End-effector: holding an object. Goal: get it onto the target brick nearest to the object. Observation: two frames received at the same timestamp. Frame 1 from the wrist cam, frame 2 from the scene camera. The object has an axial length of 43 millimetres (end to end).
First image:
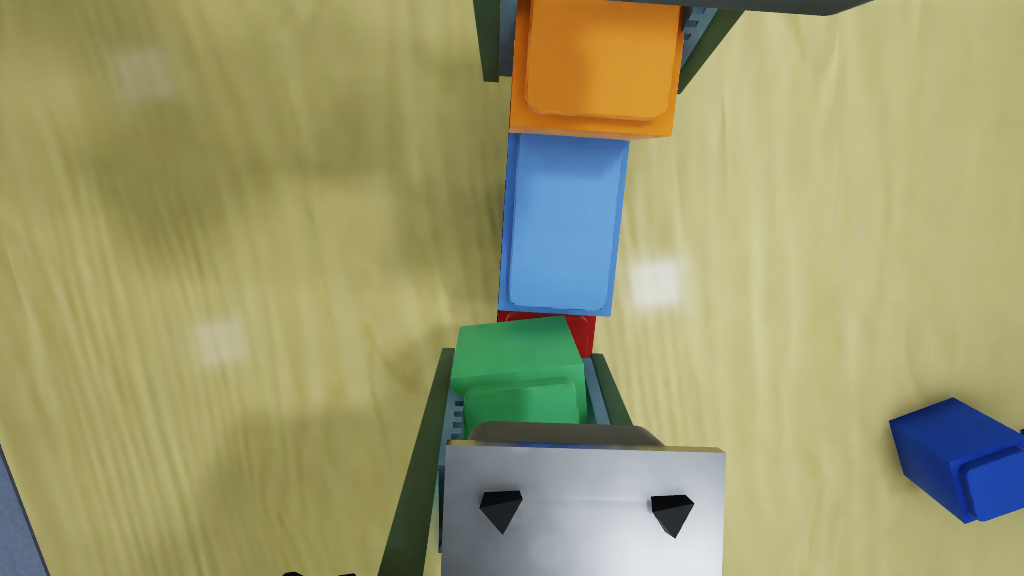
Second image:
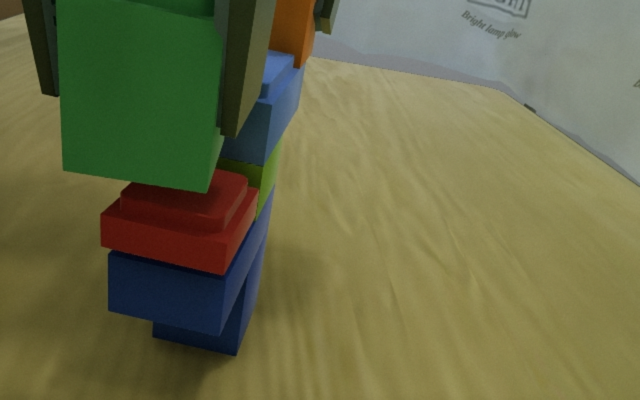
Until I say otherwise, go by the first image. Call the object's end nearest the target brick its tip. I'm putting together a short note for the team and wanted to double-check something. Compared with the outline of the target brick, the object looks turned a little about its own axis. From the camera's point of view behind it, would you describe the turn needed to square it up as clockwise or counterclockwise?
Clockwise

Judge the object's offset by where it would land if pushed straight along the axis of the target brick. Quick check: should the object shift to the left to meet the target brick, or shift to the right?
It should shift to the right.

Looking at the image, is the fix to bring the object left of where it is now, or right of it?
The fix is to bring it right.

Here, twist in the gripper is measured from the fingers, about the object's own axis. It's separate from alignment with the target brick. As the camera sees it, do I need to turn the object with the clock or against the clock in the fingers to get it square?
with

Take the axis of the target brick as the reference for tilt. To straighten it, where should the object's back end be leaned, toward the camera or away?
It should be leaned toward the camera.

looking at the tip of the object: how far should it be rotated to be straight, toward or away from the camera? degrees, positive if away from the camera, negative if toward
+2°

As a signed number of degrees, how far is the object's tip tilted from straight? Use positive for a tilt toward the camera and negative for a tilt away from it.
+2°
